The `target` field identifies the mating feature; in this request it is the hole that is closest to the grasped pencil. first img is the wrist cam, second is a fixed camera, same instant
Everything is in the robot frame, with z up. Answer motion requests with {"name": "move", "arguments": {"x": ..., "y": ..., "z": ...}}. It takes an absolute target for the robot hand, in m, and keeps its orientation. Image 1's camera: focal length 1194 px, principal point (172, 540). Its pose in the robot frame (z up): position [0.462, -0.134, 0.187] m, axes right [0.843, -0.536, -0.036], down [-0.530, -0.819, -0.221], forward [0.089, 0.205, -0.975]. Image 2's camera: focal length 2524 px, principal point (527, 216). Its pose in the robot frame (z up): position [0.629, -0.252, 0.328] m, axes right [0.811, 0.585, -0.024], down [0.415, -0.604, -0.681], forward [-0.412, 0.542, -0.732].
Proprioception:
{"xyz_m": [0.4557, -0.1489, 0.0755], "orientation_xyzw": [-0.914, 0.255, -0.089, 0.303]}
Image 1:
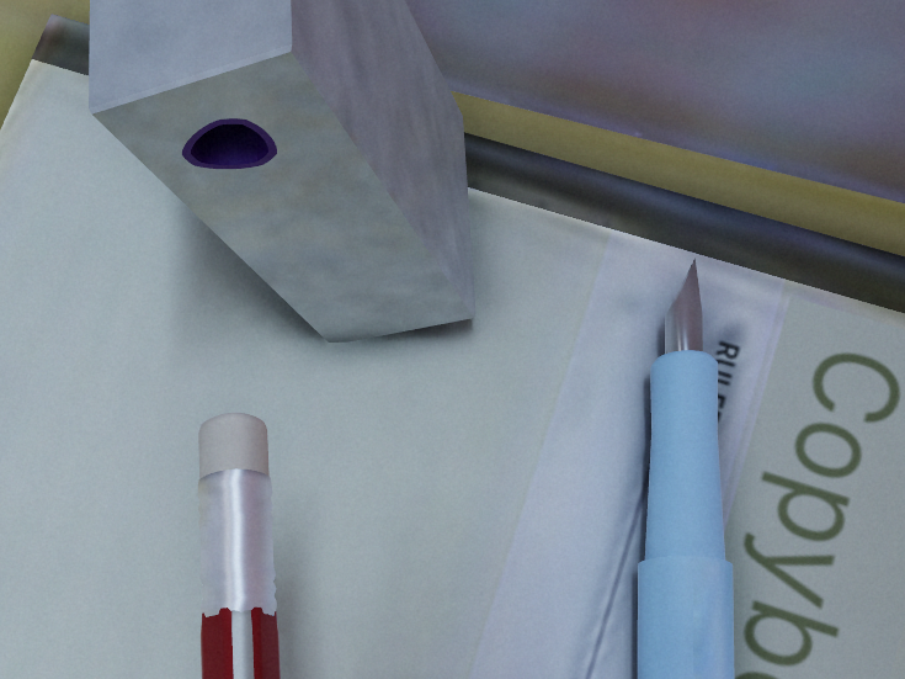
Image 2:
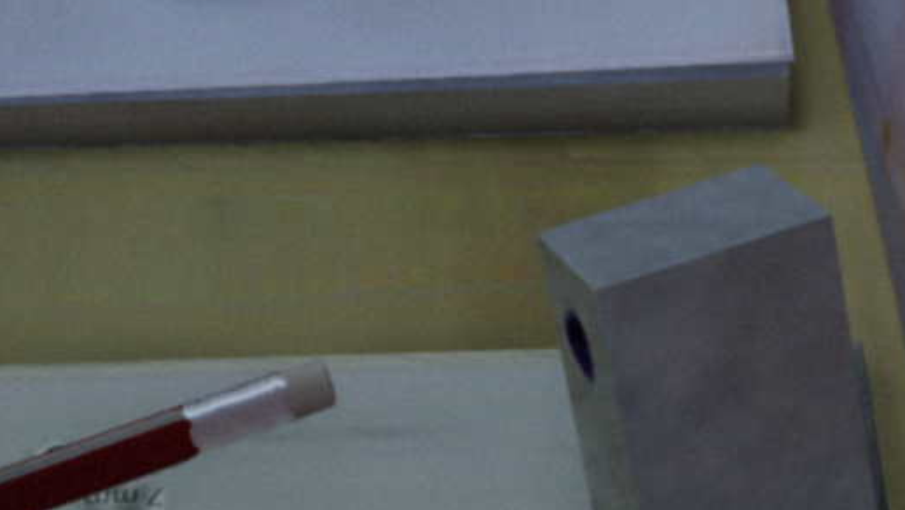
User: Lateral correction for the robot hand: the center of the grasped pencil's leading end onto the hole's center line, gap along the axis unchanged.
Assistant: {"name": "move", "arguments": {"x": 0.4560, "y": -0.1491, "z": 0.0666}}
